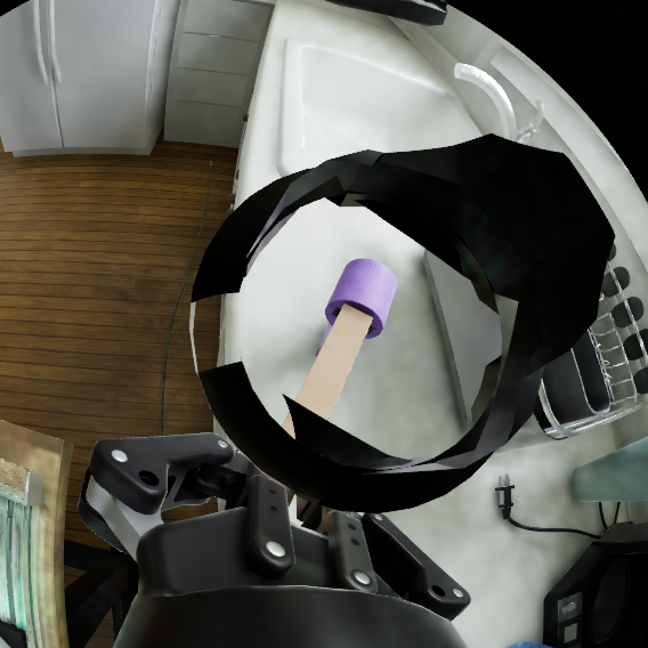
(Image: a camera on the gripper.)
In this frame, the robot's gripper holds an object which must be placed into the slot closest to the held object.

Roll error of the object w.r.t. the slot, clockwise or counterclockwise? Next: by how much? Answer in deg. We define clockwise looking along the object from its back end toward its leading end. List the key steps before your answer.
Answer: Across its leading end, its midline runs from (343, 305) to (372, 319)
Matched to the slot, that would run from (344, 303) to (371, 320)
So it's rolled about 9° counterclockwise
Final answer: 9 degrees counterclockwise
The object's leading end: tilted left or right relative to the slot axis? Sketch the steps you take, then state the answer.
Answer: Leading end at (357, 312)
50 mm back along its center line: (329, 372)
If it were straight, that would be at (333, 374)
The difference has a component of 4.5 px left
At about 1.65 px/mm, that's 4.5 / 1.65 = 2.7 mm
Its back end leans asin(2.7 / 50) = 3° that way, so its leading end points right
Final answer: right
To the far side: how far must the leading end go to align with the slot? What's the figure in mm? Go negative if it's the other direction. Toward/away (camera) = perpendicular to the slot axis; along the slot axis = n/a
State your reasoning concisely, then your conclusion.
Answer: Leading end at (357, 312), slot at (353, 320)
Gap along the axis ≈ 1.9 mm
Pushed straight in, it lands at (358, 310)
Its miss has a component of 11.9 px to the near side
Scale that way ≈ 0.83 px/mm
Offset = 11.9 / 0.83 = 14.3 mm
Final answer: 14.3
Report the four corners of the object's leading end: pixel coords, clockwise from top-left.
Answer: (344, 303), (373, 317), (371, 321), (342, 307)
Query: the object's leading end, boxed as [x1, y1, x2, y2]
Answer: [342, 303, 373, 321]
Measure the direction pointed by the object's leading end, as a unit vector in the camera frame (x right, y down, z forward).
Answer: [0.36, -0.77, 0.53]
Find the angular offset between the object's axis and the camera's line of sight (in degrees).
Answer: 54
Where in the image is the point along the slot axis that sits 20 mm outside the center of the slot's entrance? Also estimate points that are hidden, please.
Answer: (344, 343)
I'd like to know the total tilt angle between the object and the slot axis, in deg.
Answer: 3
